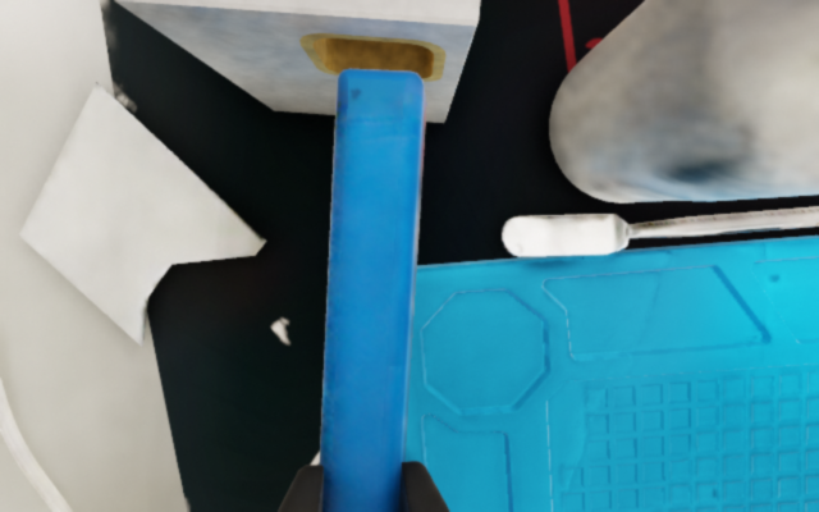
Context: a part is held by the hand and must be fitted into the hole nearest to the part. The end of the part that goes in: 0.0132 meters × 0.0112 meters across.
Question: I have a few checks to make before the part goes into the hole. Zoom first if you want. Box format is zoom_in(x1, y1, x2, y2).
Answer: zoom_in(70, 0, 540, 470)
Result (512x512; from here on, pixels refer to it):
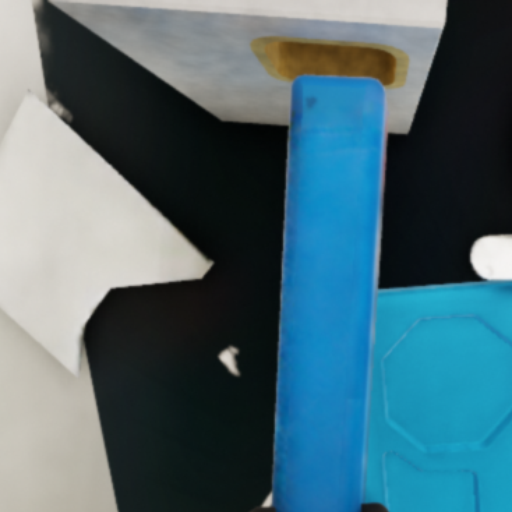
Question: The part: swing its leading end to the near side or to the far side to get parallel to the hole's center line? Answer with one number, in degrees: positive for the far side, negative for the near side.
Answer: -9
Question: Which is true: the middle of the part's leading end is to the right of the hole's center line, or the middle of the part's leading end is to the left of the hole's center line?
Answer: Right
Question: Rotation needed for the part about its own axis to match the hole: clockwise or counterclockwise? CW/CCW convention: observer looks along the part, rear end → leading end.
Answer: Clockwise
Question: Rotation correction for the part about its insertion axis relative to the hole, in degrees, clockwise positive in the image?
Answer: +6
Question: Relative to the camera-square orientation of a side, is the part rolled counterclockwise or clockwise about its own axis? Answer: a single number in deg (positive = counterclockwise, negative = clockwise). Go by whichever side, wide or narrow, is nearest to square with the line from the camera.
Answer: 11
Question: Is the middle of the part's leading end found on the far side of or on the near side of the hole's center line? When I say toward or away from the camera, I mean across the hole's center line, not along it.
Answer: Near side
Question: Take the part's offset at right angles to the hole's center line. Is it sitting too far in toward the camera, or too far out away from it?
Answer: Too far in toward the camera
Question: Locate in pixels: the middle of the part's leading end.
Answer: (341, 86)
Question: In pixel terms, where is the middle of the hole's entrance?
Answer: (333, 65)
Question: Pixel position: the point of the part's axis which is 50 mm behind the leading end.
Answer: (322, 441)
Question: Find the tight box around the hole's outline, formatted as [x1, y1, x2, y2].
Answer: [264, 41, 396, 85]
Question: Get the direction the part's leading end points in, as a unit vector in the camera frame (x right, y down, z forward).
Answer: [0.05, -1.00, 0.05]
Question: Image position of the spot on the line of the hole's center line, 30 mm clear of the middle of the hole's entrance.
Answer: (321, 261)
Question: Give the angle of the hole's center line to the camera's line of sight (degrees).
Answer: 73°
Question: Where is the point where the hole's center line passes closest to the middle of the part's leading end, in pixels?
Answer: (331, 94)
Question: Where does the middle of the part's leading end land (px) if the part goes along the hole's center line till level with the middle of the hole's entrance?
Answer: (343, 55)
